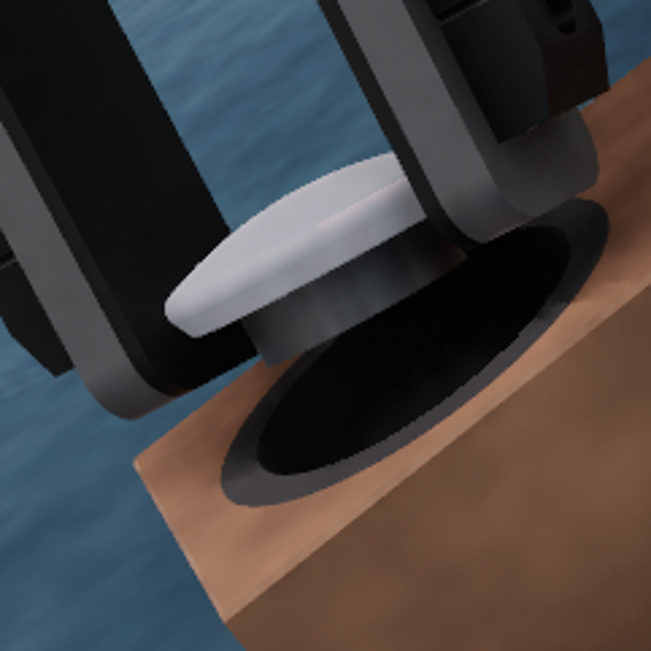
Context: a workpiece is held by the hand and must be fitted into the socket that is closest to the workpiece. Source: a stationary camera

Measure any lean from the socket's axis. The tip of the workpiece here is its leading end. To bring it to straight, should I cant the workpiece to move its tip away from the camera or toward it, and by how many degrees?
Tip away from the camera, 13°
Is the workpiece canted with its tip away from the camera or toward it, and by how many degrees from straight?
Tip toward the camera, 13°
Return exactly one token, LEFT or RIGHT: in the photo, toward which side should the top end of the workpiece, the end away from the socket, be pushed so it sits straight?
LEFT
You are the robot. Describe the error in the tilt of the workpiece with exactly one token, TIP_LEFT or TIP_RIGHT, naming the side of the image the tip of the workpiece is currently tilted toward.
TIP_LEFT
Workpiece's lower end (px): (366, 311)
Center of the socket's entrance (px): (412, 346)
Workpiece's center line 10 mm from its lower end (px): (309, 207)
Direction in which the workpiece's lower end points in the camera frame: [0.47, 0.88, 0.08]
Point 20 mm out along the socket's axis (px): (274, 164)
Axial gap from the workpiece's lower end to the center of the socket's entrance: 5.3 mm
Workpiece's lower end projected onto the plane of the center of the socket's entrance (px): (402, 359)
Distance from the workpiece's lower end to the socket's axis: 1.7 mm
